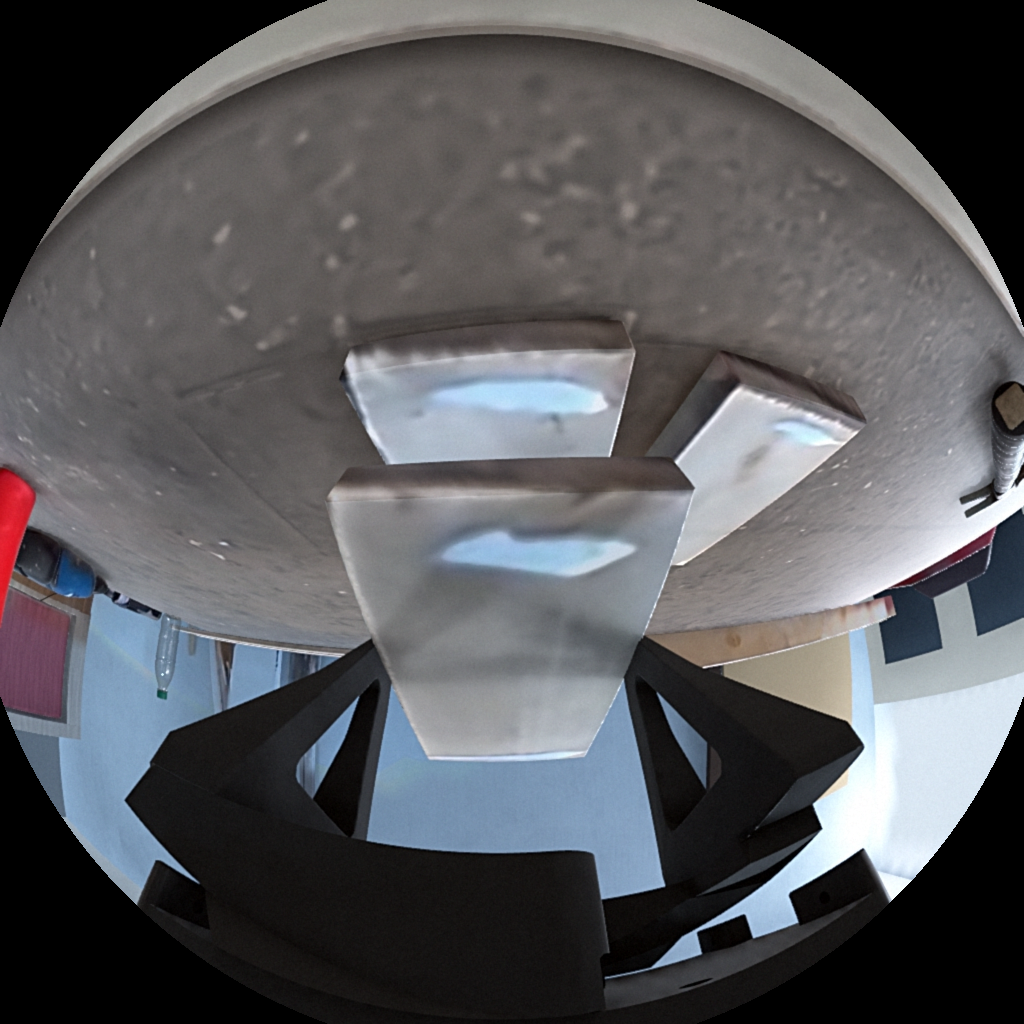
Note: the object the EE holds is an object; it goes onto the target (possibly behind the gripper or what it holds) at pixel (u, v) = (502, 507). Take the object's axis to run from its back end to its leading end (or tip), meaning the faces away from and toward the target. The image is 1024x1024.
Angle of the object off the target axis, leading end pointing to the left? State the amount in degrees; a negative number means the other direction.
0

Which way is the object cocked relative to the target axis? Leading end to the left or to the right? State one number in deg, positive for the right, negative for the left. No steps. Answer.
0

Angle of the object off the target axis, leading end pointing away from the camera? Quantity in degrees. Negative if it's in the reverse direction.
29

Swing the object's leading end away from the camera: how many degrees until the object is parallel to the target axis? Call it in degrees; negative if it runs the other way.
-29

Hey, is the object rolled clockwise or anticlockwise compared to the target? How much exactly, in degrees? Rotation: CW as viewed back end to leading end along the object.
Clockwise, 5°

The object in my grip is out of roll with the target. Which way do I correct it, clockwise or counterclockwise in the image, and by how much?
Counterclockwise, by 5°.

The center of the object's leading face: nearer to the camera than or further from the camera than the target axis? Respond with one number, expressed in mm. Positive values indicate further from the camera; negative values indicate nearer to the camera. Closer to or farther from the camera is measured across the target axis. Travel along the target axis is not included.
-2.4

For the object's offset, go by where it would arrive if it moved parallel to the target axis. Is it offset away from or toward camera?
Toward
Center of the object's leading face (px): (505,657)
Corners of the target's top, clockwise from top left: (328,377), (638,351), (579,564), (449,569)
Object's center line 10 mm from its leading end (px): (505,681)
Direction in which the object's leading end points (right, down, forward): [-0.02, -0.56, 0.83]
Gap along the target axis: 60.4 mm
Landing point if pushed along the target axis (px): (503,504)
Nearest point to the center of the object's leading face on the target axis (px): (505,657)
